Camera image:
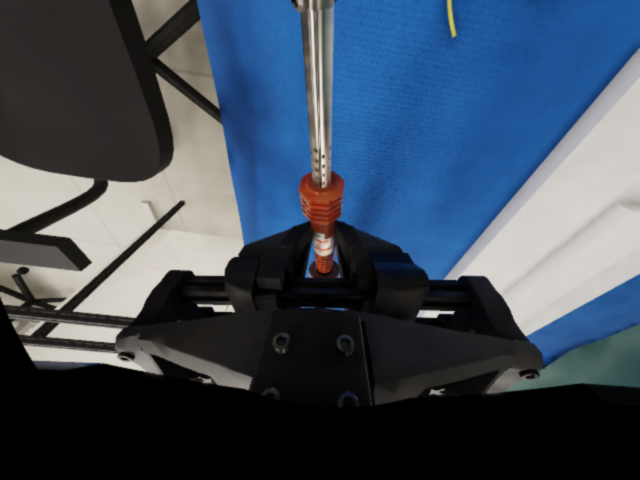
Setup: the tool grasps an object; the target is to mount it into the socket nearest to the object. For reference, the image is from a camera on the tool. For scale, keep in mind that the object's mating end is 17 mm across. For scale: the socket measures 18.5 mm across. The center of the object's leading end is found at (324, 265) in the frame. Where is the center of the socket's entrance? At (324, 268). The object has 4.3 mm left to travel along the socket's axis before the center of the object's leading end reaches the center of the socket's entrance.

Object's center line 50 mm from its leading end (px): (323, 240)
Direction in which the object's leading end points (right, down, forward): [0.03, 0.53, 0.85]
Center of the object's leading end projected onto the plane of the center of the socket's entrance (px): (324, 268)
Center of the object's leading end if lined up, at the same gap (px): (324, 266)
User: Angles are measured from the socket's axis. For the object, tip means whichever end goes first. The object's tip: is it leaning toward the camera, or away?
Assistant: away
